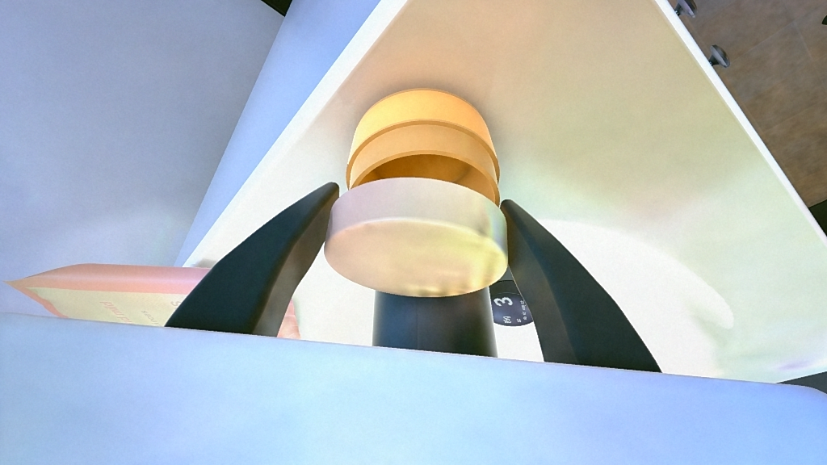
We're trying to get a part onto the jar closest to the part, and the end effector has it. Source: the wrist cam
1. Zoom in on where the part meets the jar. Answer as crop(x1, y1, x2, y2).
crop(270, 0, 620, 350)
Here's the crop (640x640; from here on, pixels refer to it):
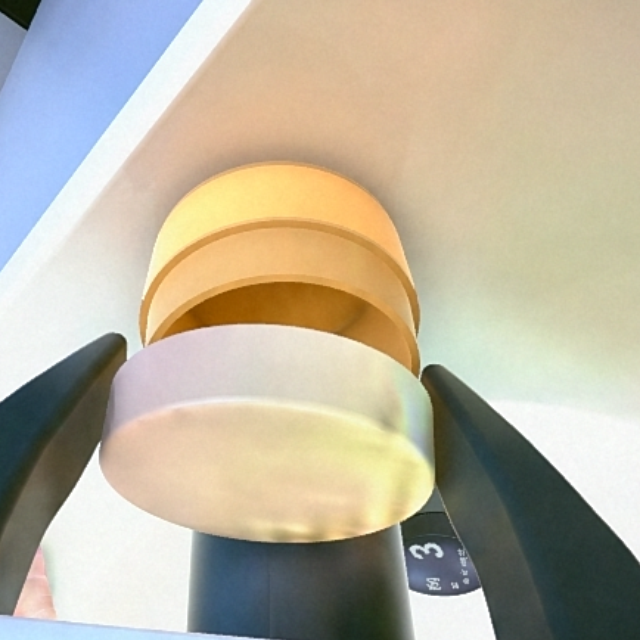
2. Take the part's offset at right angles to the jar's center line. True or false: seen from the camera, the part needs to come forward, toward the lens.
False
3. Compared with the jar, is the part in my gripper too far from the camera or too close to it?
It's too close to the camera.
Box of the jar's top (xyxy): [142, 273, 420, 461]
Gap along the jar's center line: 1.2 cm
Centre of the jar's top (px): (281, 380)
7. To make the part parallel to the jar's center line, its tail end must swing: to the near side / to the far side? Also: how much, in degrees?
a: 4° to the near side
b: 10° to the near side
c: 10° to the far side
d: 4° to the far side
b
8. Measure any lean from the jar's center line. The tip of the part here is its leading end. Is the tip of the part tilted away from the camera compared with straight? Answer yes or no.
no
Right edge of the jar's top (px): (420, 376)
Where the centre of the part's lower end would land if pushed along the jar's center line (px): (269, 378)
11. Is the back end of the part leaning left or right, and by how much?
Left, 5°
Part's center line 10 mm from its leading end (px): (267, 456)
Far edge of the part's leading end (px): (275, 482)
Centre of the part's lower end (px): (270, 416)
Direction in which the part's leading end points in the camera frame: [0.07, -0.88, 0.47]
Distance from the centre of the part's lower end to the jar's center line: 0.3 cm
